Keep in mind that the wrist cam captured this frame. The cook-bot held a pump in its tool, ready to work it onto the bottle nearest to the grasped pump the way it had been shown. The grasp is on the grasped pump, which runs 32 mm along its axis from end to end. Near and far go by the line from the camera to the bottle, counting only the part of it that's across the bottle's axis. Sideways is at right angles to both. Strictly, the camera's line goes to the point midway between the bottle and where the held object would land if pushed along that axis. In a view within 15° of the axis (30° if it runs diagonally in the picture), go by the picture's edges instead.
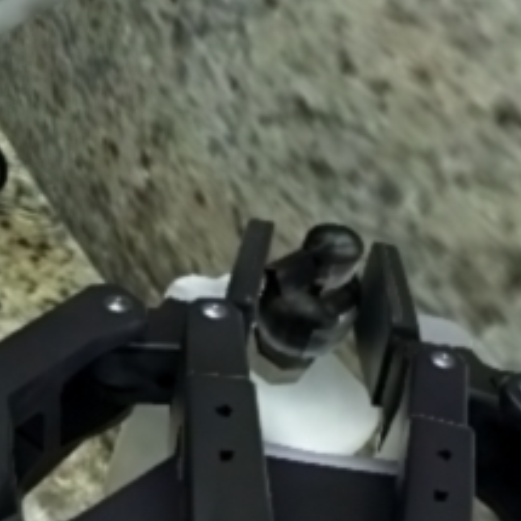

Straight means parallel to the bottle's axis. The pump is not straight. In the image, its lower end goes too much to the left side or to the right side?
right
